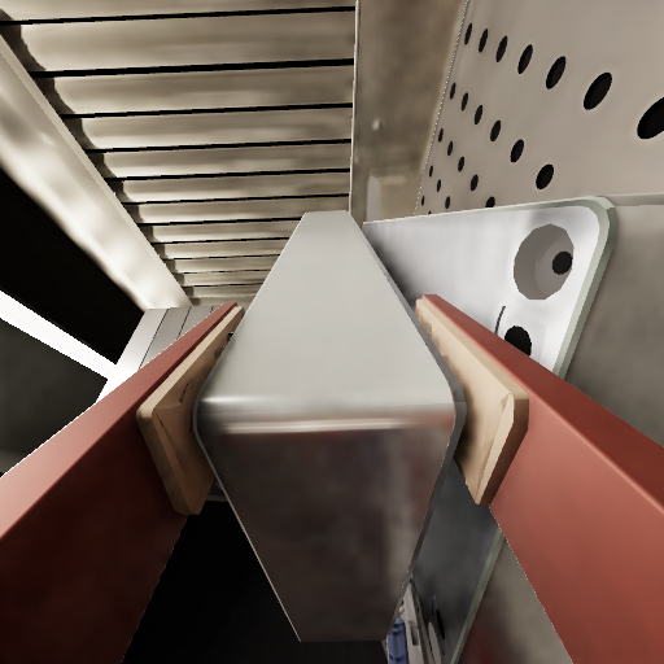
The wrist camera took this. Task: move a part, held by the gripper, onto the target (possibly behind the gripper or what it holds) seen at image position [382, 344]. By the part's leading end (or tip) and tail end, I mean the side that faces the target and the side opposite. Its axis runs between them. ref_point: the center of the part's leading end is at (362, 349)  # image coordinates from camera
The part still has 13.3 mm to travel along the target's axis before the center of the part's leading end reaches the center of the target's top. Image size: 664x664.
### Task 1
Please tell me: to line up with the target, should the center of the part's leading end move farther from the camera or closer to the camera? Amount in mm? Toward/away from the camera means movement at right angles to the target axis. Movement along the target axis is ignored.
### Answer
Hard to tell from this view: probably between 24.0 mm closer and 5.0 mm closer. I'd look again from closer, or from another side.

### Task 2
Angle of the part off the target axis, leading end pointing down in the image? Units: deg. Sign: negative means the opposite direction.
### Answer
-1

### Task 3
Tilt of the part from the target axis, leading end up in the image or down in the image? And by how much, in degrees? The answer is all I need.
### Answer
1° up

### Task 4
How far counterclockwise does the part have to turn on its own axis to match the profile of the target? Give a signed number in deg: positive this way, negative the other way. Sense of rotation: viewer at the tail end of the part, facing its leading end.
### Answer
9

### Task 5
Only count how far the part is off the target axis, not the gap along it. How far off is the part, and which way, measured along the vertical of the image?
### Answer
2.4 mm toward the bottom
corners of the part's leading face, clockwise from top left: (348, 211), (472, 402), (390, 636), (349, 343)
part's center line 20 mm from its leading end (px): (334, 350)
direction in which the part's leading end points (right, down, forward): [1.00, -0.05, -0.01]
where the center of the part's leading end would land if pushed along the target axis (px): (380, 348)
